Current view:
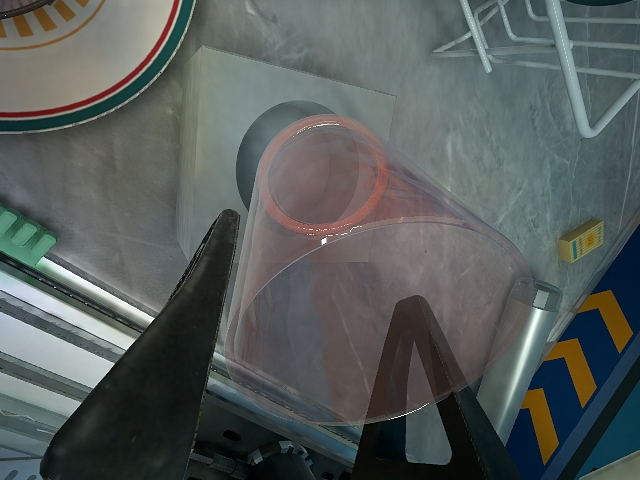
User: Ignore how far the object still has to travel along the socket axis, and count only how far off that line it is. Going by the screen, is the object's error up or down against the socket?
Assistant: The error is down on the screen.
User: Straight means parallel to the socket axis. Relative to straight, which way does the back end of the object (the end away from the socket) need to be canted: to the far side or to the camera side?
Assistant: Far side
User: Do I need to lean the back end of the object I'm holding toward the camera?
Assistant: No.
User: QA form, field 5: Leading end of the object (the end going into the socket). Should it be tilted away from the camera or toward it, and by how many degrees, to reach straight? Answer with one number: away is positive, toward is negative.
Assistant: -11°
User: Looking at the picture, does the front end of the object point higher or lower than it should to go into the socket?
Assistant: higher
